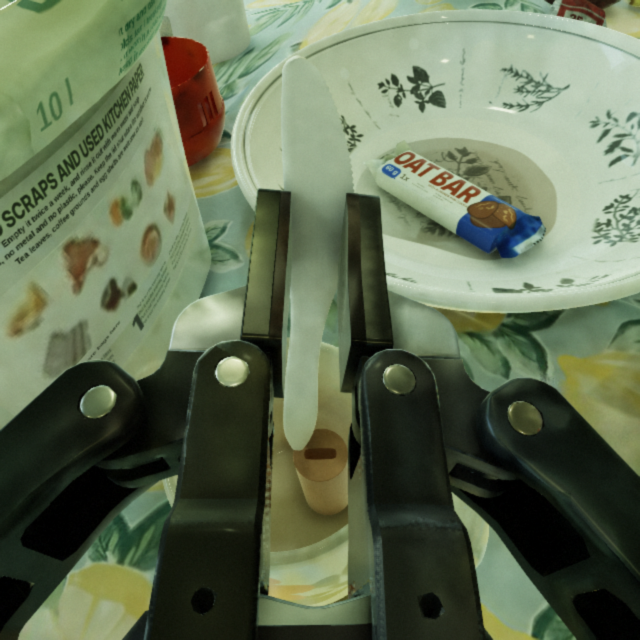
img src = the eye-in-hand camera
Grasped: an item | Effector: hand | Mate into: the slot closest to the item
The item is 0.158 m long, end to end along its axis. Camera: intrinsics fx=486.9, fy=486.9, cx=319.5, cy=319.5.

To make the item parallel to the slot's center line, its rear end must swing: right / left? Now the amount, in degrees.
Left, 8.1°
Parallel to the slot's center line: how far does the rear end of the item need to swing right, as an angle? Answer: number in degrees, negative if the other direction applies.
-8.1
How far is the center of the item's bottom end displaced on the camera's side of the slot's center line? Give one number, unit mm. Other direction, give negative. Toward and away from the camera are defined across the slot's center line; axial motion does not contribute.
-3
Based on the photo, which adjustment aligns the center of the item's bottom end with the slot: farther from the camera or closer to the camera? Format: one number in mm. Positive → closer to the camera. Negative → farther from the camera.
3
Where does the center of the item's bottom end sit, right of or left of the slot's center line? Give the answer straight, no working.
Left
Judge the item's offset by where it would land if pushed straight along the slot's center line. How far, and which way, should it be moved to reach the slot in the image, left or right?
9 mm right
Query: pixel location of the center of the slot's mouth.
(320, 453)
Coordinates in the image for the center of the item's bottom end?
(297, 448)
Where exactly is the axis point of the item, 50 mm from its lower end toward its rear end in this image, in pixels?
(301, 389)
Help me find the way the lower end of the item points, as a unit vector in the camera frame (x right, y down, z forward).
[-0.06, 0.61, 0.79]
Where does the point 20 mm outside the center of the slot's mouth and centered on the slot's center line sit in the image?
(316, 433)
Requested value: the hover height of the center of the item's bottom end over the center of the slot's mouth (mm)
4 mm
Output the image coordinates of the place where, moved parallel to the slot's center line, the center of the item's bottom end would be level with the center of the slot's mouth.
(298, 453)
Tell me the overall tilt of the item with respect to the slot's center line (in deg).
8.3°
